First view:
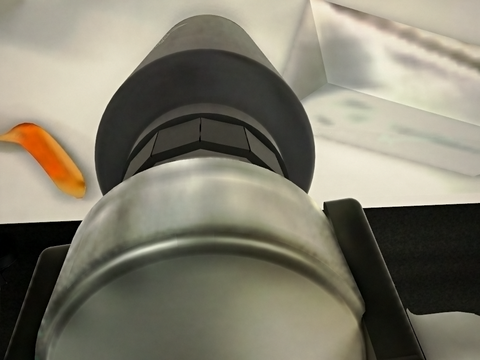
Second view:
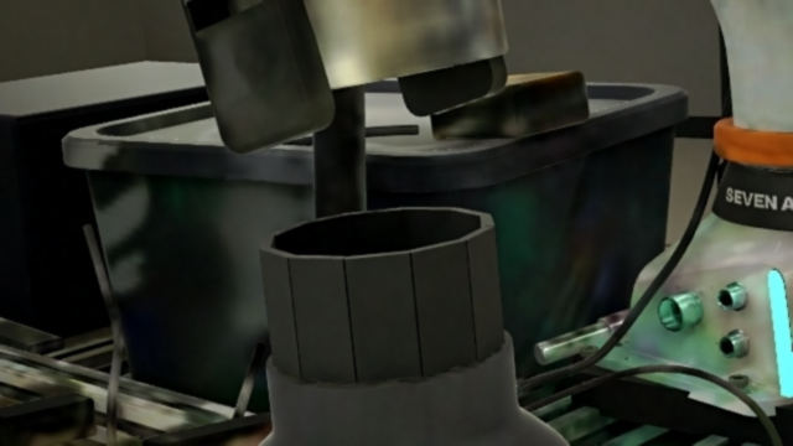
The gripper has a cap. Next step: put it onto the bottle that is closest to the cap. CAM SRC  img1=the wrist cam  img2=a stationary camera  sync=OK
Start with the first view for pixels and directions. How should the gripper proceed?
Swing the cap's rear end 6 degrees to the near side, pivoting on its leading end. Shift the cap 3.0 mm to the far side. Then push it straight on.
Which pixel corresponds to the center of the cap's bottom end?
(206, 281)
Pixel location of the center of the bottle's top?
(205, 231)
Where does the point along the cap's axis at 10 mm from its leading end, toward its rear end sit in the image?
(207, 317)
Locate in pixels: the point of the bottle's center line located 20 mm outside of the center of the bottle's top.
(204, 274)
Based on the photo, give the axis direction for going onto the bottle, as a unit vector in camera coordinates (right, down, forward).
[-0.05, -0.33, 0.94]
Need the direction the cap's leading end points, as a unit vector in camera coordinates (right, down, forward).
[-0.08, -0.44, 0.90]
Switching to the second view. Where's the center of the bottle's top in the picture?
(376, 230)
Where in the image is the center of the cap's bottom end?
(371, 78)
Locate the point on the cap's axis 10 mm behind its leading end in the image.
(361, 23)
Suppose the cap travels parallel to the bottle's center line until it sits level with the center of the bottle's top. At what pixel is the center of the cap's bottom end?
(386, 231)
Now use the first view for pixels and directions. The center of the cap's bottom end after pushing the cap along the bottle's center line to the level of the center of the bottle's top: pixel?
(207, 220)
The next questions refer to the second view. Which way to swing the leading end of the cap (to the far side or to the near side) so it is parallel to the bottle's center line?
far side
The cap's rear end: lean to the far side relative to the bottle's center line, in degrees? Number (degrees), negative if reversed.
4
